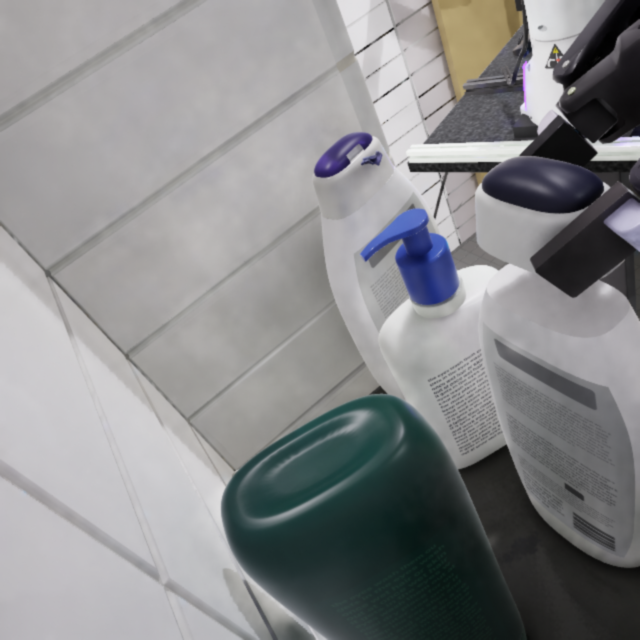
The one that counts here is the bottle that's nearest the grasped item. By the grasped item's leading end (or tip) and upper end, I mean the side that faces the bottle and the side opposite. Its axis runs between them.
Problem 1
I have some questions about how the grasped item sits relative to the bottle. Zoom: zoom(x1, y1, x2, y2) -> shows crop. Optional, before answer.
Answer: zoom(340, 100, 640, 400)
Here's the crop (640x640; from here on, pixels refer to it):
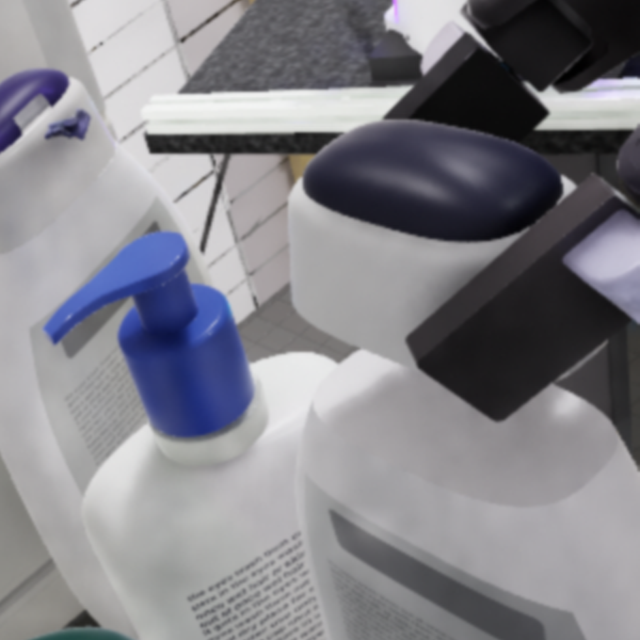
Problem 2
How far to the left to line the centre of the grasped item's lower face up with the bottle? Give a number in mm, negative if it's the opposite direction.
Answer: +1.0
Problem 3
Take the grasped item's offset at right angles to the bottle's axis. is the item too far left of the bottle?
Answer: no
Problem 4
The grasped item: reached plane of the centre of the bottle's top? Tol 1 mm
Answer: No
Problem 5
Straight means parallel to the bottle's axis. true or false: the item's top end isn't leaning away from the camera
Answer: false
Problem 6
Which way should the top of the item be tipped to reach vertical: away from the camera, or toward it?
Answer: toward
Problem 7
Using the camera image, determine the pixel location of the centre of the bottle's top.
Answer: (453, 416)
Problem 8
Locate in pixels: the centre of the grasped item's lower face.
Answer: (439, 306)
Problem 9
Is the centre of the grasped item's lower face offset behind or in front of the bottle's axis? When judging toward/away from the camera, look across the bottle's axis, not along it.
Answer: Behind
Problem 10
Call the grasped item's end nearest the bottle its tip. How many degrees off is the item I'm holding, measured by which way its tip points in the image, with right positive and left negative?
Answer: -2.0°
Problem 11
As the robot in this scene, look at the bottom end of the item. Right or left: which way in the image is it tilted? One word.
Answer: left
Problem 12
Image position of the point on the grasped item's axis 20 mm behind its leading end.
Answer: (428, 215)
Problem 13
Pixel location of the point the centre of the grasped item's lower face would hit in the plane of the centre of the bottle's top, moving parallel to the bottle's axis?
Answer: (457, 409)
